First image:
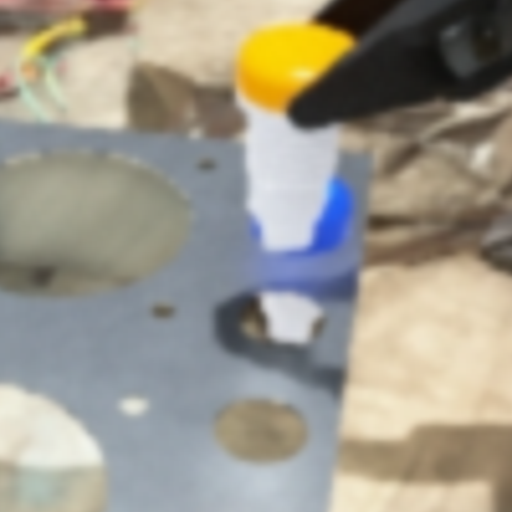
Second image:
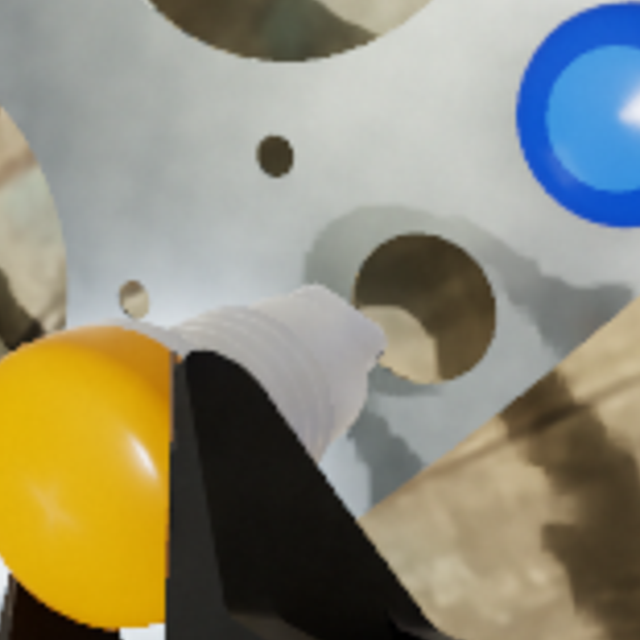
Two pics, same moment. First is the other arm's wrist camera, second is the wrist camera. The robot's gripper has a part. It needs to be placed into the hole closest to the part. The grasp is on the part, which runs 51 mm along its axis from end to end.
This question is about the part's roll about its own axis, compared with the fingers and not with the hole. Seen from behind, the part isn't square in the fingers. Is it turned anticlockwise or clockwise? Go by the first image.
anticlockwise
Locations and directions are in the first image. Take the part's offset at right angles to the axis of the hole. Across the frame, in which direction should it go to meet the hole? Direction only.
right
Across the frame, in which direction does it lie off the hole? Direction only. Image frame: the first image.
left
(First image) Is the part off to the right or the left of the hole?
It's off to the left.
